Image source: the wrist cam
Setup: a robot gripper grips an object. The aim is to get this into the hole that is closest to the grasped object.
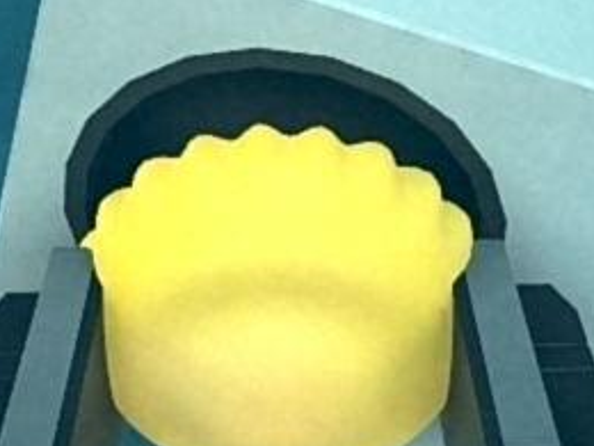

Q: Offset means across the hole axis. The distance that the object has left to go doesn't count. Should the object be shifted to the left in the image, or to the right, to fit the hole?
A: It should be shifted to the left.
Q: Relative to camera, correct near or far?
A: Near
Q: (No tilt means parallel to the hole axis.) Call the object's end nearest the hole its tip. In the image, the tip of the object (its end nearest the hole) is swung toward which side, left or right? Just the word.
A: left
